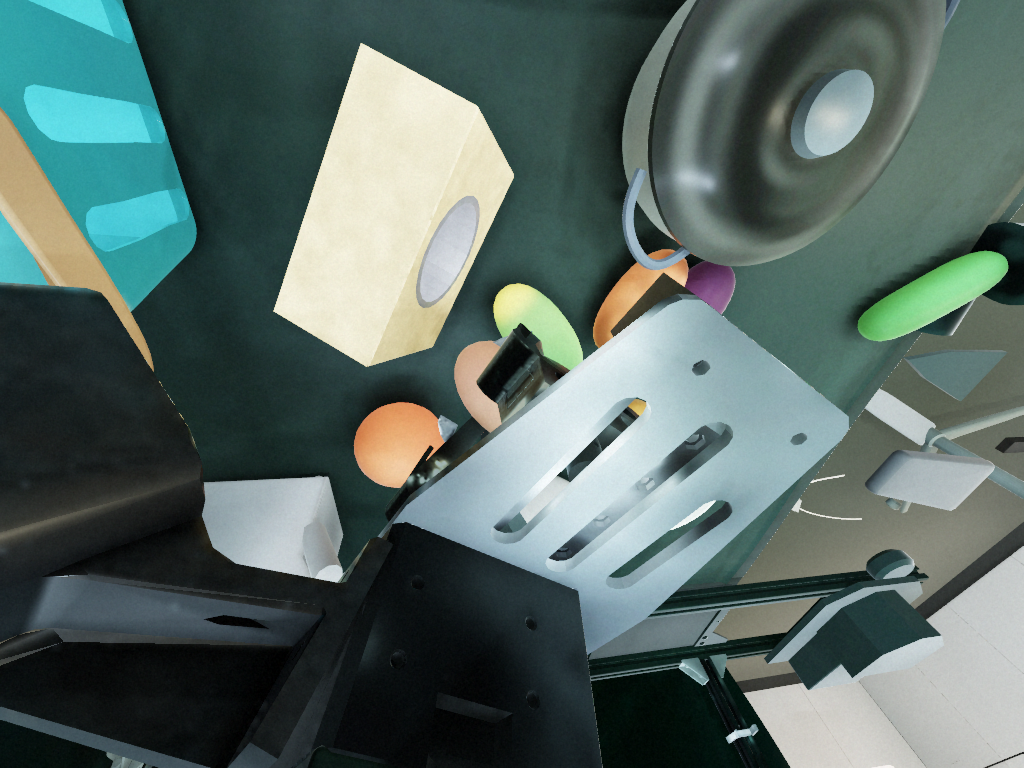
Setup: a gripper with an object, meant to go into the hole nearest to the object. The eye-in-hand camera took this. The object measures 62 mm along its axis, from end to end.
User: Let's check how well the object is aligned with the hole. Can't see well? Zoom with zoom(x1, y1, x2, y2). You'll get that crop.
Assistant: zoom(210, 210, 540, 540)
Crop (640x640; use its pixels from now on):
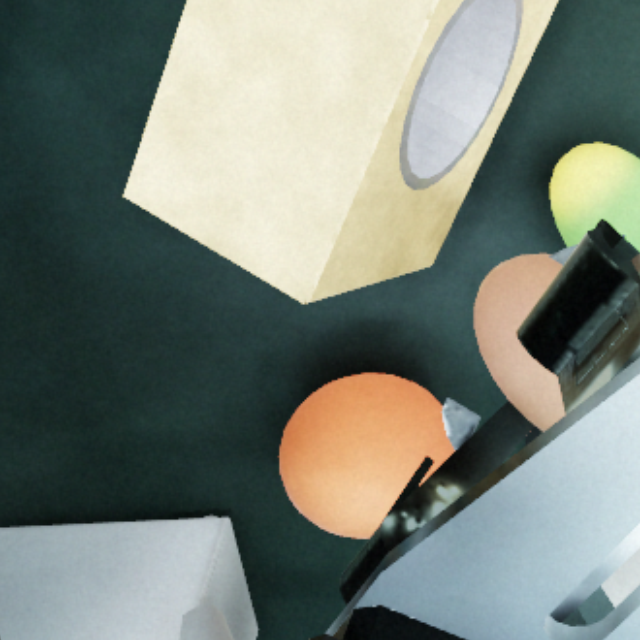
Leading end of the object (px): (489,275)
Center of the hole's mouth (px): (464,87)
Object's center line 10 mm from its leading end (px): (519,301)
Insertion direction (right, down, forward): [-0.86, -0.50, 0.05]
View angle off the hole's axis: 69 degrees
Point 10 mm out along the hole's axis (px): (503,110)
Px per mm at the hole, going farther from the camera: 1.8
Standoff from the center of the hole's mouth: 21 mm
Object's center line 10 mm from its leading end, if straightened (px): (524,295)
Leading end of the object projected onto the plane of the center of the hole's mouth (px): (417,233)
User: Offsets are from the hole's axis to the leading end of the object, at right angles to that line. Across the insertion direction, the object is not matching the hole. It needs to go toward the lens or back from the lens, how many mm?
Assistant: Toward the lens, 18 mm.
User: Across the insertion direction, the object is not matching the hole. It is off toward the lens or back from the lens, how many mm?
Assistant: Back from the lens, 18 mm.
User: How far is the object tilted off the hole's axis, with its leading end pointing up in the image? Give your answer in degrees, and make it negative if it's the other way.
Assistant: 10
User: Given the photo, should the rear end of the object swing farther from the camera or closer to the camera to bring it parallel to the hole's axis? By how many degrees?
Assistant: 5 degrees farther
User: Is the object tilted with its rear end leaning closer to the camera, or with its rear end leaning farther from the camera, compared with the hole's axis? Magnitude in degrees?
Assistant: 5 degrees closer
